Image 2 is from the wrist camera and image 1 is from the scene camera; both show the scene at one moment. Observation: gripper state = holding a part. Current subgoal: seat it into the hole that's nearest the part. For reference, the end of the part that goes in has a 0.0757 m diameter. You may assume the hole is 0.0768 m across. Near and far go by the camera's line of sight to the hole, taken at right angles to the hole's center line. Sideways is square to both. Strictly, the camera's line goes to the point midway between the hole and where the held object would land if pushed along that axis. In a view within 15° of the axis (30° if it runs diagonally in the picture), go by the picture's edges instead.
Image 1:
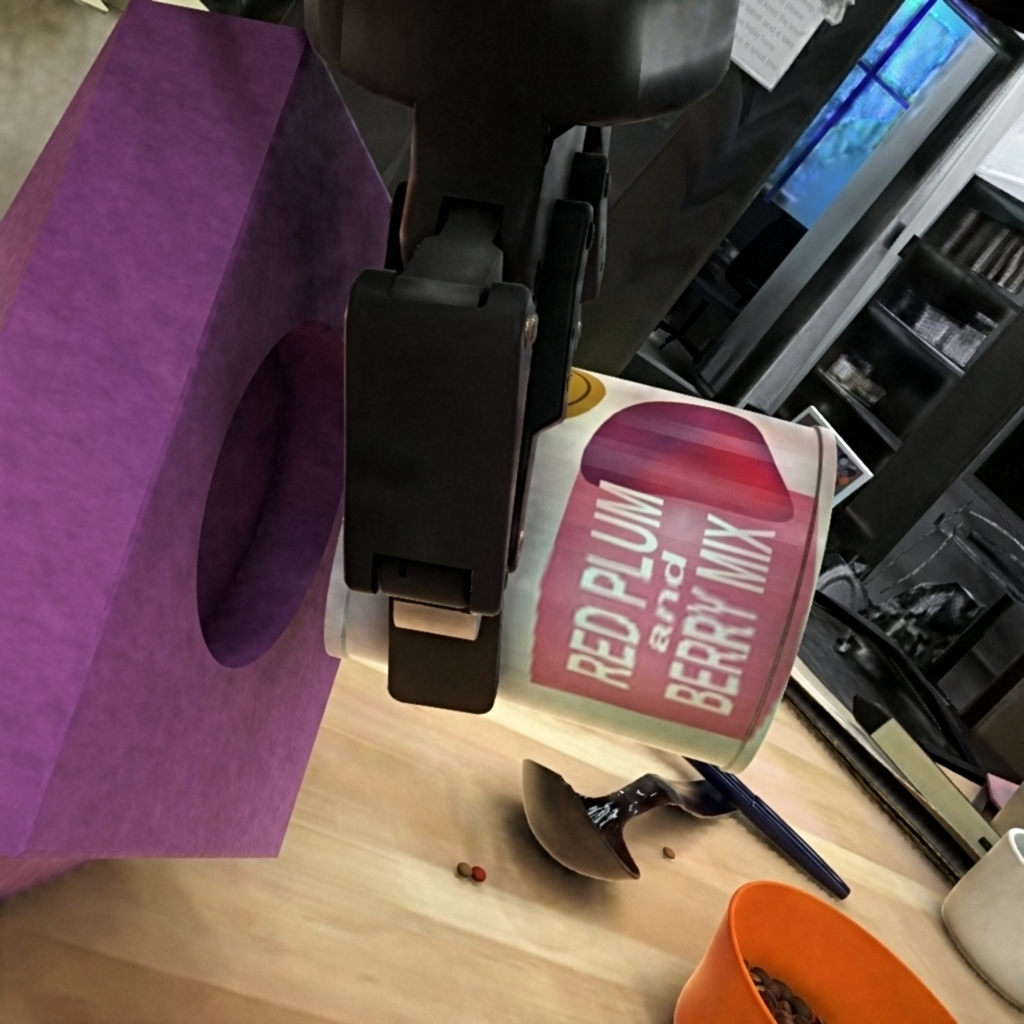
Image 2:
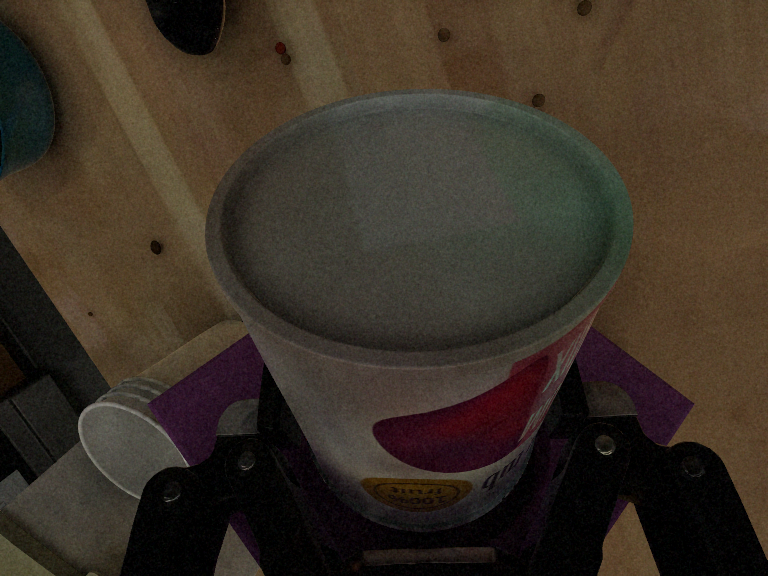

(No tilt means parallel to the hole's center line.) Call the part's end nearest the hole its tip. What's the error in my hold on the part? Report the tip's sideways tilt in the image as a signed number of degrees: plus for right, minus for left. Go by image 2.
8°
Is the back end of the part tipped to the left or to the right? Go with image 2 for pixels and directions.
left
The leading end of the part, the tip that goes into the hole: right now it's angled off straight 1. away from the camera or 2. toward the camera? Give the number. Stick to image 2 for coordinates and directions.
2
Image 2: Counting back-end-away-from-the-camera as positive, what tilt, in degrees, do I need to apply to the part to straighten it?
-2 degrees
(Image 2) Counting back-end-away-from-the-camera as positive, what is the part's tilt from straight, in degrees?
2 degrees
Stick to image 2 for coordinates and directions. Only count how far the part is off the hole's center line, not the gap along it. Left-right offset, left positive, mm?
11.3 mm
